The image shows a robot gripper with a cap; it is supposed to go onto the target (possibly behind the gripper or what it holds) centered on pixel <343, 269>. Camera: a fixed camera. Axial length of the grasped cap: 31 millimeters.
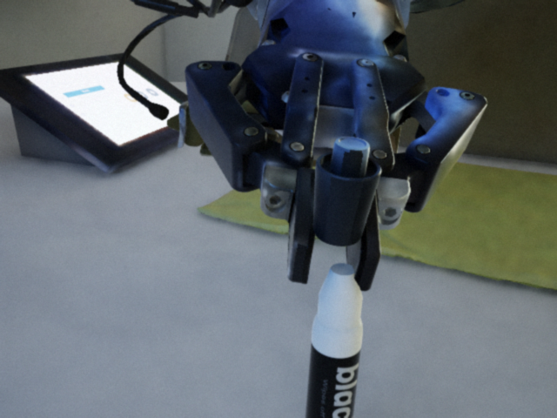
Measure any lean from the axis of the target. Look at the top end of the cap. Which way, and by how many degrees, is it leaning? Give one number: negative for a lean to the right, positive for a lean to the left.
-4°
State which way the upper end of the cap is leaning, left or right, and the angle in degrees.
Right, 4 degrees
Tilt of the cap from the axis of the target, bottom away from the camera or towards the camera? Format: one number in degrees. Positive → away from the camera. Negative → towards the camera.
+8
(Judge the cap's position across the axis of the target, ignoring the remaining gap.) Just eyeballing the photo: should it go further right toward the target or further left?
It should go further right.
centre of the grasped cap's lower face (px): (337,232)
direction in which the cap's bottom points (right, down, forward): [-0.08, 0.85, 0.51]
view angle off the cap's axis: 57°
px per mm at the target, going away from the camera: 1.5
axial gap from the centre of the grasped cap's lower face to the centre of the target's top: 12.5 mm
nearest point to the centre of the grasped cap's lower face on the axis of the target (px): (346,234)
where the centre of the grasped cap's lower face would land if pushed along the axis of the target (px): (334,267)
